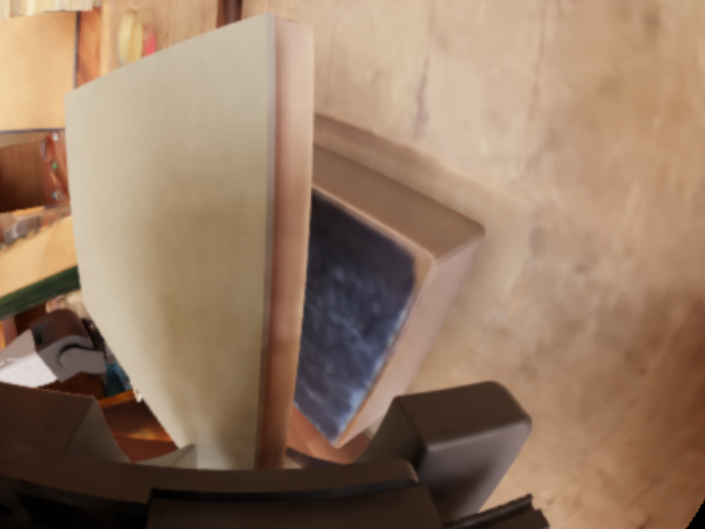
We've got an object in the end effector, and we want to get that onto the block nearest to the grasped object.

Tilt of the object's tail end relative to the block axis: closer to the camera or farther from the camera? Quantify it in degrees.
1° closer
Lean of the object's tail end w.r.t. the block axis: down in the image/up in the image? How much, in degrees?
1° up
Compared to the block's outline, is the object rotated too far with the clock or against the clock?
against
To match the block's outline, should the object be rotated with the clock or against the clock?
with
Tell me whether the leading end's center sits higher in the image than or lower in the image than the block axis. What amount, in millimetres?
0.6 mm lower
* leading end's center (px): [140, 244]
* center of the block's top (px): [207, 228]
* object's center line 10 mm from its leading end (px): [121, 248]
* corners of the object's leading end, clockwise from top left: [81, 93], [314, 23], [277, 515], [99, 301]
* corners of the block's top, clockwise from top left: [132, 94], [438, 259], [336, 451], [131, 218]
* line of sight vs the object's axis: 71°
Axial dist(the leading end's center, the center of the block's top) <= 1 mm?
no
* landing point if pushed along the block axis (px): [206, 230]
